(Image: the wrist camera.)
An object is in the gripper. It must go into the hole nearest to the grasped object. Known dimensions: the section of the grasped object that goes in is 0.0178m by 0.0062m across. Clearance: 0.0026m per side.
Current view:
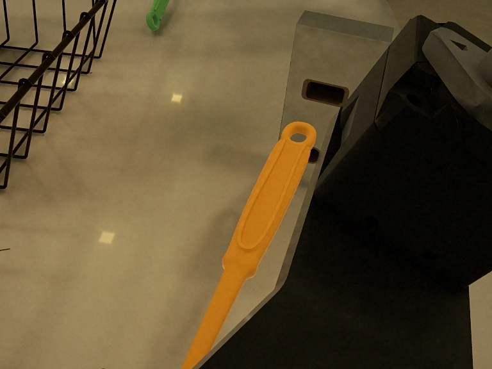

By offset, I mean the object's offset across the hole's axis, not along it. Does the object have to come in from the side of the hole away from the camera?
Yes

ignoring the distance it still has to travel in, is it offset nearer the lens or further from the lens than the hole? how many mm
further from the lens, 1.6 mm

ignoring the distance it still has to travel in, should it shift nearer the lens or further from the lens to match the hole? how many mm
nearer the lens, 1.6 mm

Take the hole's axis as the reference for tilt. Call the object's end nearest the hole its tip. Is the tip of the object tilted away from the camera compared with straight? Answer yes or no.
no

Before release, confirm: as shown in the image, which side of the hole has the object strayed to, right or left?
Left

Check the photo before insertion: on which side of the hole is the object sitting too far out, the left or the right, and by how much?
The left, 4.3 mm

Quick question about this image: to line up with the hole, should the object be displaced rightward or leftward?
It should be displaced rightward.

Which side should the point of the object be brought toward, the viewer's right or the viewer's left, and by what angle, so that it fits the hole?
The viewer's left, 2°

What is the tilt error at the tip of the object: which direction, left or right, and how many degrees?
Right, 2°

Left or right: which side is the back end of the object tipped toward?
Left
